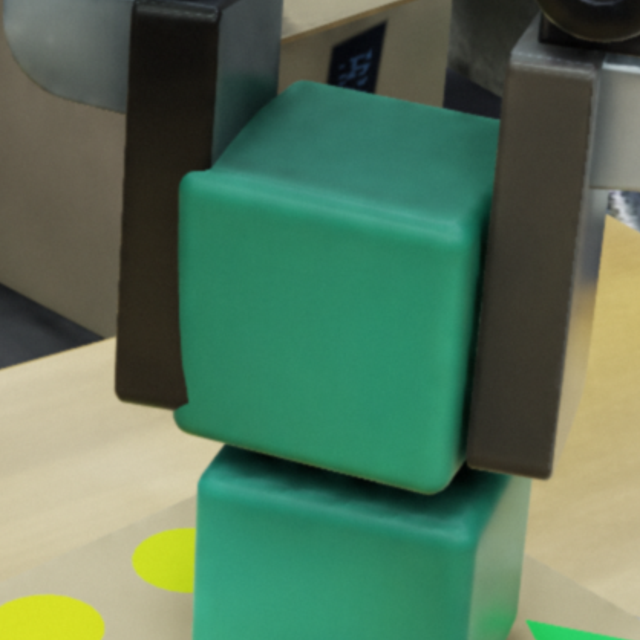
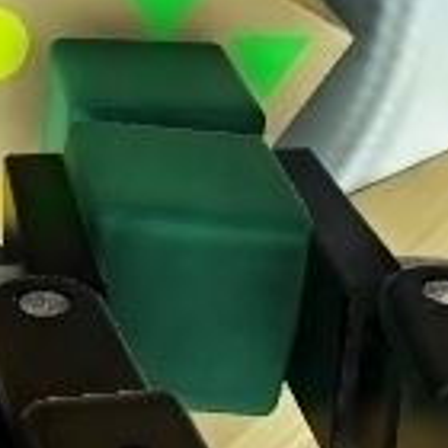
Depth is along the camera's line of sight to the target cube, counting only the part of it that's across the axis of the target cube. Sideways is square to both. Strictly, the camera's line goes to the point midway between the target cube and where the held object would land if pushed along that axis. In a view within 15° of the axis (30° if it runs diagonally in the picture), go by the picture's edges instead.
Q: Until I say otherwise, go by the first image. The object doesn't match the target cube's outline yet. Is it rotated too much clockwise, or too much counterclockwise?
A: It's rotated too much clockwise.
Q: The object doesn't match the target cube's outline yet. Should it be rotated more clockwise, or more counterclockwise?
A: It should be rotated more counterclockwise.
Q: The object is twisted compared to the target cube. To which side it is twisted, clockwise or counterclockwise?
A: Clockwise
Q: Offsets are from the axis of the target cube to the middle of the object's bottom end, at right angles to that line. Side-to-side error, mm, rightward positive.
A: -2 mm
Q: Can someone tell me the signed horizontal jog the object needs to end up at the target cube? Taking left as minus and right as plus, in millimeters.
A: +2 mm
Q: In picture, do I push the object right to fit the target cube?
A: Yes
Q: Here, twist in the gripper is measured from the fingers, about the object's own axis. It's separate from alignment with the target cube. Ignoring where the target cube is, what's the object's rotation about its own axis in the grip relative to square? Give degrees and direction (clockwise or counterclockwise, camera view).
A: 7° clockwise
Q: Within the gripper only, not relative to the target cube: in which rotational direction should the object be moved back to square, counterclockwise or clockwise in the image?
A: Counterclockwise
